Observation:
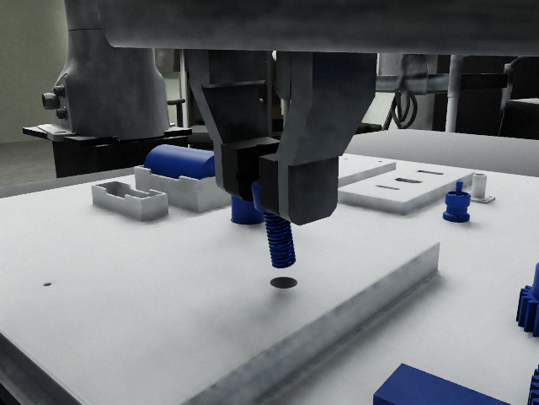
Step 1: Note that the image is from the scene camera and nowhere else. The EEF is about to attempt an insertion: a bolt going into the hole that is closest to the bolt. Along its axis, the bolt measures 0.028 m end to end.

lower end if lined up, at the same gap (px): (283, 262)
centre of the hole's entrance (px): (283, 282)
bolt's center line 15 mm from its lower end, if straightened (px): (284, 219)
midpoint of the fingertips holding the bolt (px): (272, 206)
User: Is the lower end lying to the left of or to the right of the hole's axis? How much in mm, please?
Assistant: right, 0.1 mm
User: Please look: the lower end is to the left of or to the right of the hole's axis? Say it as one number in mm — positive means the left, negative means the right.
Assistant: -0.1
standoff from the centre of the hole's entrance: 7.0 mm
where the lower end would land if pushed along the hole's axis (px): (284, 282)
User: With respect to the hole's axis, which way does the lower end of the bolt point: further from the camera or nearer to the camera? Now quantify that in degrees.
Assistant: further, 4 degrees
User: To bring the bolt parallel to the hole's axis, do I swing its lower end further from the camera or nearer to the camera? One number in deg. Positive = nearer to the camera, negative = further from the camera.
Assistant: 4
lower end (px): (284, 263)
